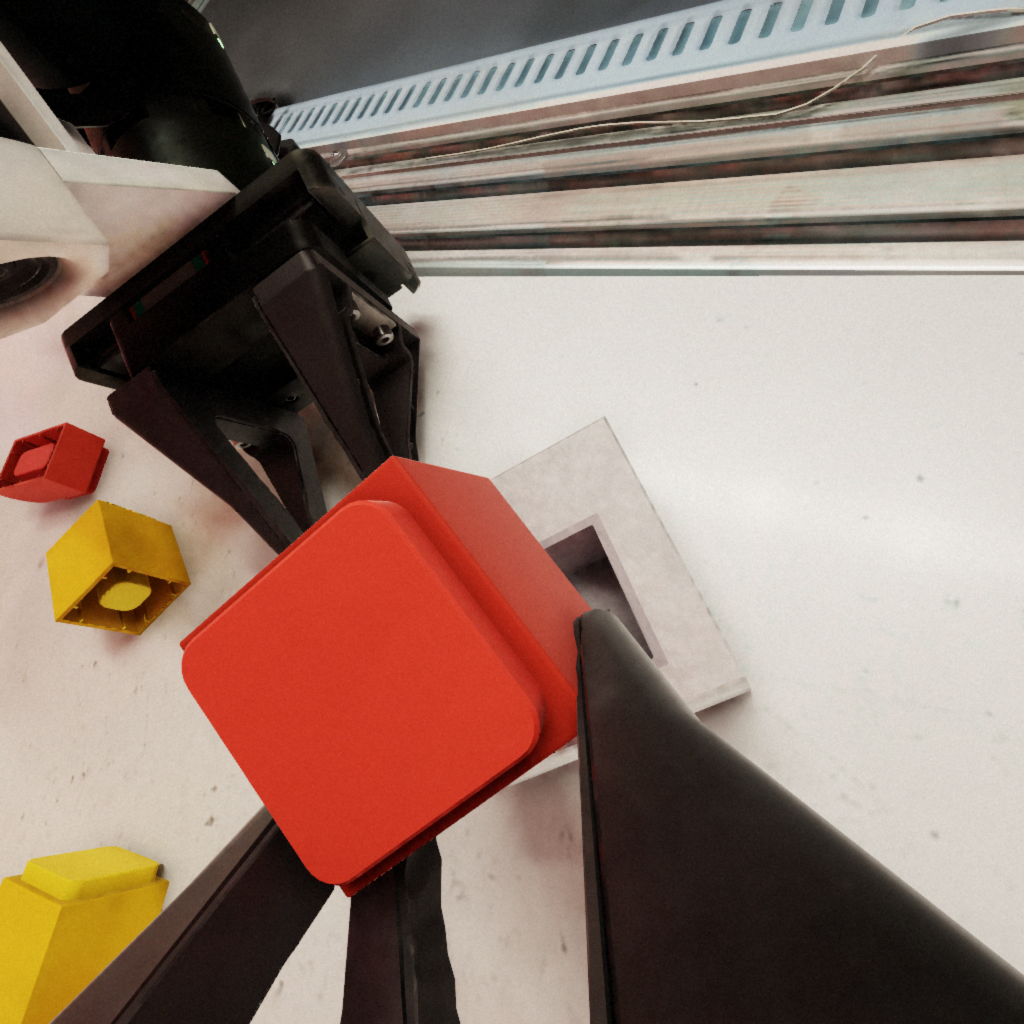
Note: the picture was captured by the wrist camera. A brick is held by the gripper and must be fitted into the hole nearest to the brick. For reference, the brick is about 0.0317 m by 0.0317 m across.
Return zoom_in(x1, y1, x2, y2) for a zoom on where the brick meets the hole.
zoom_in(220, 300, 800, 880)
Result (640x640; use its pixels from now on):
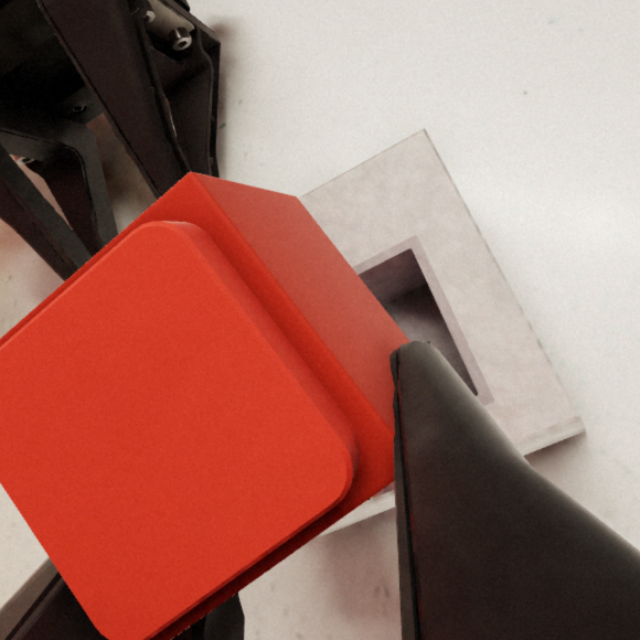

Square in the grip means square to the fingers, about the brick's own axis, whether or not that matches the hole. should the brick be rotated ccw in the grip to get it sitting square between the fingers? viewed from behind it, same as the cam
no

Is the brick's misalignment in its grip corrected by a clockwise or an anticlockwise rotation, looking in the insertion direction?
Clockwise

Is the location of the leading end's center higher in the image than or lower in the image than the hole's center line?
lower

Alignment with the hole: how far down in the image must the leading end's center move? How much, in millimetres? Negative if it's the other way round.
-5

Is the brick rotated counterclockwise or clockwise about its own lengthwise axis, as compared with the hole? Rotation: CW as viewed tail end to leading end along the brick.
counterclockwise

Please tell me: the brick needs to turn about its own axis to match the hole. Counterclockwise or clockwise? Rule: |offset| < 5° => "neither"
clockwise

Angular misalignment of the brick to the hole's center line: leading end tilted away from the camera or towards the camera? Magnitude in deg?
away, 21°

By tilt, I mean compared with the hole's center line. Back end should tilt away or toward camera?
away

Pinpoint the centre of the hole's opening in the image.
(369, 350)

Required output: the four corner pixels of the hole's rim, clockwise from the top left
(280, 313), (411, 247), (478, 394), (325, 461)

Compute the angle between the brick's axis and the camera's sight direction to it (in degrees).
19°

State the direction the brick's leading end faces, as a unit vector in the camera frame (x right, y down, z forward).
[0.20, -0.01, 0.98]

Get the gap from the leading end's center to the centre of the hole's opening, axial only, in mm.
34 mm

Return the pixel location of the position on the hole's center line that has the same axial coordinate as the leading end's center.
(295, 308)

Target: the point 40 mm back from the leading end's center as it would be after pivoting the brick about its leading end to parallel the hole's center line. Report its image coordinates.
(84, 254)

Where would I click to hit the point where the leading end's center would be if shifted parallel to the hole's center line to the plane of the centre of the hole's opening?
(359, 375)
